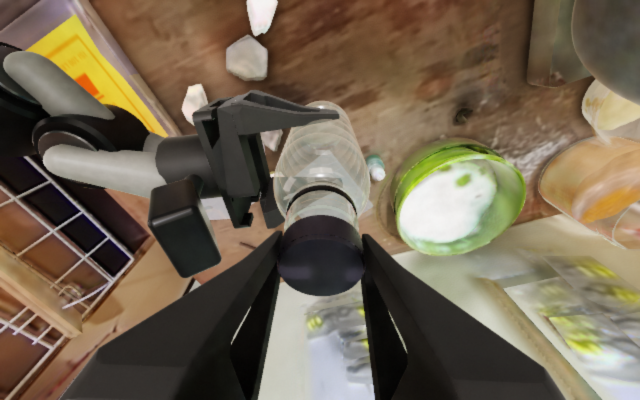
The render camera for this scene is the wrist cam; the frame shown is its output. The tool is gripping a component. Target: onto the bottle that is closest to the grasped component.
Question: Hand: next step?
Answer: Move the component 2 mm to the near side. Then push it straight on.
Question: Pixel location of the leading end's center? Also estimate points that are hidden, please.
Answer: (321, 247)
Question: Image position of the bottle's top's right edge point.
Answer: (358, 236)
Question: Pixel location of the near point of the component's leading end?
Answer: (321, 214)
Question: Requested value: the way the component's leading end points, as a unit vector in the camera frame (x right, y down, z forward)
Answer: [0.02, -0.54, 0.84]
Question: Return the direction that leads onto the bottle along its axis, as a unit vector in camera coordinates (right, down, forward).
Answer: [0.01, -0.54, 0.84]
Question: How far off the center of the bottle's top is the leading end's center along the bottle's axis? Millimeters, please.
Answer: 6 mm
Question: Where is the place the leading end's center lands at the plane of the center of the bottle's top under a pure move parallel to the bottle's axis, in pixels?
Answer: (321, 238)
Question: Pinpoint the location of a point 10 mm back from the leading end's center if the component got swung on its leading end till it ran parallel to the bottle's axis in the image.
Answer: (321, 263)
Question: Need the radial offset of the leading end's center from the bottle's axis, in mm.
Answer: 2 mm
